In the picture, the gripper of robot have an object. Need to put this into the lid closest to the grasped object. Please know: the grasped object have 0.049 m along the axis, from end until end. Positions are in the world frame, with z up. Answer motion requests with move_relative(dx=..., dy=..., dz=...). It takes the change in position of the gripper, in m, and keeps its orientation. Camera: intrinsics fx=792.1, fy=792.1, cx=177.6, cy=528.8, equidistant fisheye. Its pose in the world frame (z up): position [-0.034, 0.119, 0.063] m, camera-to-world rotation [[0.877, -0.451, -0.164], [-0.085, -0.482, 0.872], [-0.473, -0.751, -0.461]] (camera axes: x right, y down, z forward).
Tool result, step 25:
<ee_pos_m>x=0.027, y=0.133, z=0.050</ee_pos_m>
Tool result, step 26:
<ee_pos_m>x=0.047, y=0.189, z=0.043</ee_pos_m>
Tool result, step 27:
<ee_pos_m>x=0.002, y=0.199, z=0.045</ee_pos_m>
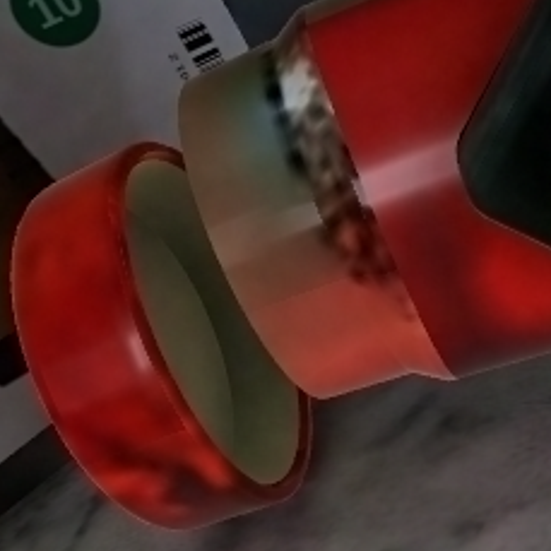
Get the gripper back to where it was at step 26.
move_relative(dx=0.045, dy=-0.010, dz=-0.002)

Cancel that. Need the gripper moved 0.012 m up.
move_relative(dx=0.000, dy=0.000, dz=0.012)
